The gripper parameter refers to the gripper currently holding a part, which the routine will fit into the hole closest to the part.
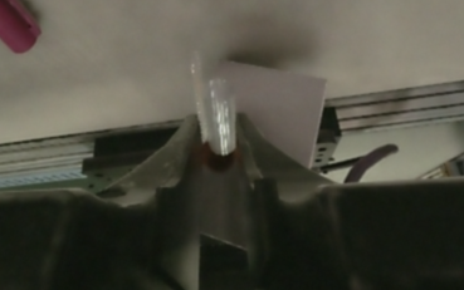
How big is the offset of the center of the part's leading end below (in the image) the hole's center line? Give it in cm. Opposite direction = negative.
-0.37
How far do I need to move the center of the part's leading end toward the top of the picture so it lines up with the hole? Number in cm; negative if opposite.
-0.37
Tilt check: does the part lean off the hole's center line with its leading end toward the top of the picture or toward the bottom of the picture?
Down
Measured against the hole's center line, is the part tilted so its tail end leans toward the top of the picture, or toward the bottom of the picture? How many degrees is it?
Up, 16 deg
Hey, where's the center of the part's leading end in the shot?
[219, 142]
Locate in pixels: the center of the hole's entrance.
[216, 155]
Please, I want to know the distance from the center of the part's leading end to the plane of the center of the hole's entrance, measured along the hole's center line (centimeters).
0.80 cm
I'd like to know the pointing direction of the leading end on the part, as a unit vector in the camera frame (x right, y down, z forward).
[0.05, 0.68, 0.73]
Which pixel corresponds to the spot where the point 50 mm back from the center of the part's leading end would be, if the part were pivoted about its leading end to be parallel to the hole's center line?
[183, 99]
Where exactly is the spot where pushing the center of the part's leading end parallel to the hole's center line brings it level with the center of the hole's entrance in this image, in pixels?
[223, 146]
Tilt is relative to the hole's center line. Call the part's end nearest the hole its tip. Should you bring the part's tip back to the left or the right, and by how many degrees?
The right, 9°
